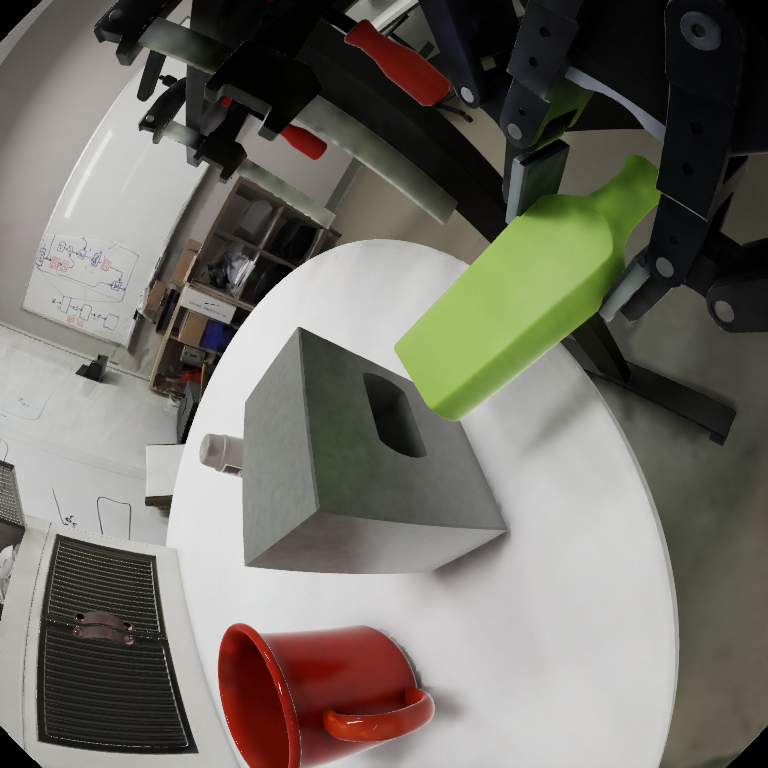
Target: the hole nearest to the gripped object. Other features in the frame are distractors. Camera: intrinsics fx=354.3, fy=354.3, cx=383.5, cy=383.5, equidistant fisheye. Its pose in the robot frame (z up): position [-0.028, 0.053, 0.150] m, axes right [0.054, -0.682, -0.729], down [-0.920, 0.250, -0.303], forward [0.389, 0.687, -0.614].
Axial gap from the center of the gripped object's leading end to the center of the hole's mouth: 19 mm
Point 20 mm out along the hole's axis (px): (427,381)
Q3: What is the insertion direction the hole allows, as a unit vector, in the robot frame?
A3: [-0.45, 0.89, 0.00]
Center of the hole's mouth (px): (393,413)
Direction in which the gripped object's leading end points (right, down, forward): [-0.67, 0.63, 0.39]
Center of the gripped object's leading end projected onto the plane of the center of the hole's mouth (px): (393,413)
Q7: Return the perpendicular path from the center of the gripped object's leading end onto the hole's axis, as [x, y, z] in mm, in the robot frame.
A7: [0.3, 0.2, -0.3]
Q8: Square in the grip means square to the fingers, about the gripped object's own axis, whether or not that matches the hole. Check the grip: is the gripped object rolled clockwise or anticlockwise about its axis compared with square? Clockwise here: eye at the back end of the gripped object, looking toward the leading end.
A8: Clockwise
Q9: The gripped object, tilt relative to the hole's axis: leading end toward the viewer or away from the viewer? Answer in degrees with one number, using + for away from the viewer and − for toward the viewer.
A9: -4
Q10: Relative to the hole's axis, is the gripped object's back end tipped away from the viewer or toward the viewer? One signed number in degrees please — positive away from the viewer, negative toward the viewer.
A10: 4
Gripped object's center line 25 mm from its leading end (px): (475,339)
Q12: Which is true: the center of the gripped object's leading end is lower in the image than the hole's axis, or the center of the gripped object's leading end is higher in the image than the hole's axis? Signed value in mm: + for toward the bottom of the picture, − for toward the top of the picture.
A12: 0
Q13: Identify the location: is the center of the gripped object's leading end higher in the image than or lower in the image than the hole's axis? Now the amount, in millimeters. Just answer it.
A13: 0 mm
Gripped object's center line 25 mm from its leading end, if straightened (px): (473,338)
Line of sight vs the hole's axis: 62°
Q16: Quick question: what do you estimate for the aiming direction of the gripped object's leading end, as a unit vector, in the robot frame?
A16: [-0.47, 0.88, 0.06]
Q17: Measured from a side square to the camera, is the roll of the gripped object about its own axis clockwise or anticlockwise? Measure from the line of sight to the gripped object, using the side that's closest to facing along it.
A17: Clockwise
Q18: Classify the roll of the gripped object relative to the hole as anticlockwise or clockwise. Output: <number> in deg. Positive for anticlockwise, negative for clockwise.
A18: 14
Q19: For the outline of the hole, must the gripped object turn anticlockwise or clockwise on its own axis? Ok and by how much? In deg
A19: 14° clockwise
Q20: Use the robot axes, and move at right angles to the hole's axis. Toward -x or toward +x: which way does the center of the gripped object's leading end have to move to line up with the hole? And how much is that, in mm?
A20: 0 mm
